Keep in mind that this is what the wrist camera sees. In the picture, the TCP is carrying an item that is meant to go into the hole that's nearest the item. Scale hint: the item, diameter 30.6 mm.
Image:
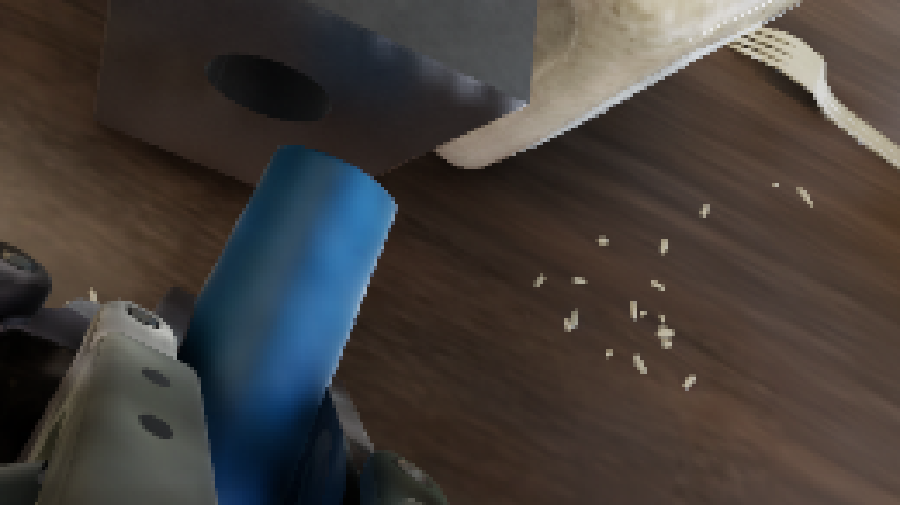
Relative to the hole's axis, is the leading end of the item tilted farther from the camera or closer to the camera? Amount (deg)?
Closer, 1°
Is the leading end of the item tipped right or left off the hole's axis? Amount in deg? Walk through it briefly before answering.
Leading end at [334, 179]
50 mm back along its center line: [224, 418]
If it were straight, that would be at [266, 438]
The difference has a component of 45.5 px left
At about 5.43 px/mm, that's 45.5 / 5.43 = 8.4 mm
Its tail end leans asin(8.4 / 50) = 10° that way, so its leading end points right
Answer: Right, 10°
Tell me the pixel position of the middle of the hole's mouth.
[267, 90]
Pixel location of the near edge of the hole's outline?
[272, 59]
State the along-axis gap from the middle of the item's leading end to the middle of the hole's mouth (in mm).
15.1 mm
